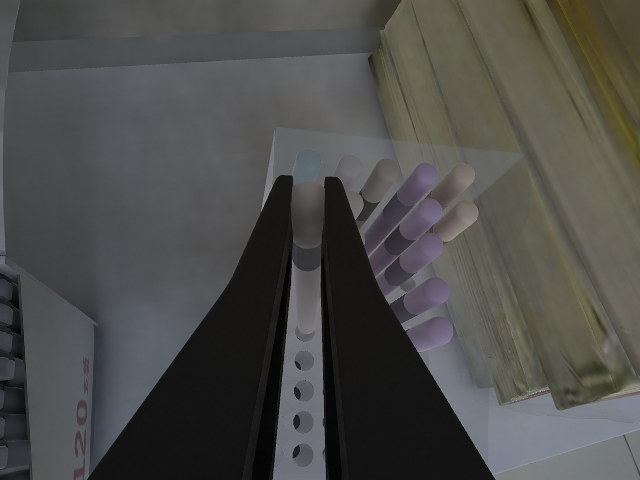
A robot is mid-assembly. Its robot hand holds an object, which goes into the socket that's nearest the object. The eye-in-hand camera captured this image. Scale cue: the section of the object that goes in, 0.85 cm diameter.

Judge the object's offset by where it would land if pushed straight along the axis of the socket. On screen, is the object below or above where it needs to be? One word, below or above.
above
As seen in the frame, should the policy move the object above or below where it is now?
Below
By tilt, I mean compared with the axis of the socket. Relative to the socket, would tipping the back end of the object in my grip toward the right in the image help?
Yes
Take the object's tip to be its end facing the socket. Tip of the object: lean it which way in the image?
Left
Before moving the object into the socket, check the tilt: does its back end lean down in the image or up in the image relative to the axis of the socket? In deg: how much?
1° up
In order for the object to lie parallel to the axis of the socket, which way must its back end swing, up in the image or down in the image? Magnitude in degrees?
1° down
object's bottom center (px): (306, 325)
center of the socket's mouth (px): (304, 331)
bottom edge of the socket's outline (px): (304, 341)
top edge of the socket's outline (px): (305, 321)
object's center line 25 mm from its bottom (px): (307, 314)
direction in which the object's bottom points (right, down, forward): [-0.03, 0.37, 0.93]
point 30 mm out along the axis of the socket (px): (315, 320)
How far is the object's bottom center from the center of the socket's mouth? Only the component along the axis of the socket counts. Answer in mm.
Hard to tell when looking along the axis: probably 0 to 14 mm. A look from the side would help.
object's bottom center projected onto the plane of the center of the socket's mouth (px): (304, 328)
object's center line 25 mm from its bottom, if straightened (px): (316, 315)
